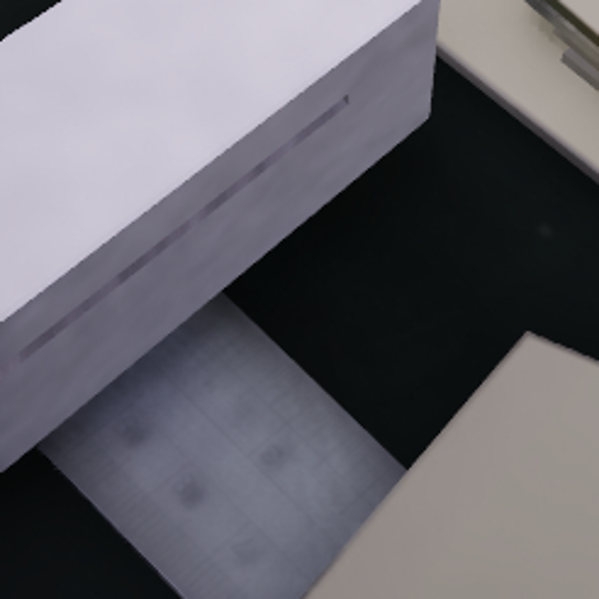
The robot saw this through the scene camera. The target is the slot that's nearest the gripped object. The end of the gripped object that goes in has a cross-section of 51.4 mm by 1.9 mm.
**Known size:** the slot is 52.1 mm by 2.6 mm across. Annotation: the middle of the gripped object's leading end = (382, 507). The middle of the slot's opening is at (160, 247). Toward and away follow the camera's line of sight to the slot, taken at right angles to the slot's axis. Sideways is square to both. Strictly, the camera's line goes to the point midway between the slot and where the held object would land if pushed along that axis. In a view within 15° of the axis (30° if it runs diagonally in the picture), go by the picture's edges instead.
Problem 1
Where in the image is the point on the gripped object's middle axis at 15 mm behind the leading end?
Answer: (503, 566)
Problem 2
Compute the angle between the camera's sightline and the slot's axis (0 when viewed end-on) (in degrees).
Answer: 68
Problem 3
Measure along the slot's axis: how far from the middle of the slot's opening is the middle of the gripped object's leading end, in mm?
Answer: 36.3 mm
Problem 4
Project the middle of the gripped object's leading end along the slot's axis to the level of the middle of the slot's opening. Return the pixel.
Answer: (140, 272)
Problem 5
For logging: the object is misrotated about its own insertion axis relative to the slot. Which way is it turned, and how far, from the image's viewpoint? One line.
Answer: clockwise 11 degrees
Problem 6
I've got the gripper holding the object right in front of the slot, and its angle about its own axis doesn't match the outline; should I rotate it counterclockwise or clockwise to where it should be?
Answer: Rotate it 11° counterclockwise.
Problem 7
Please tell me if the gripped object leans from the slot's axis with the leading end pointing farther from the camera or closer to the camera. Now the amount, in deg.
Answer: 20° farther
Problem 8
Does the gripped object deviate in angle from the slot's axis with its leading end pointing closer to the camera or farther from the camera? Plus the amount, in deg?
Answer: 20° farther
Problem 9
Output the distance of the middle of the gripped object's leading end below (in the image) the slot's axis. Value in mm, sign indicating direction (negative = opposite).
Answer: +3.1
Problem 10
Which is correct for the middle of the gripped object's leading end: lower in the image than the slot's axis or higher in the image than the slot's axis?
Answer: Lower
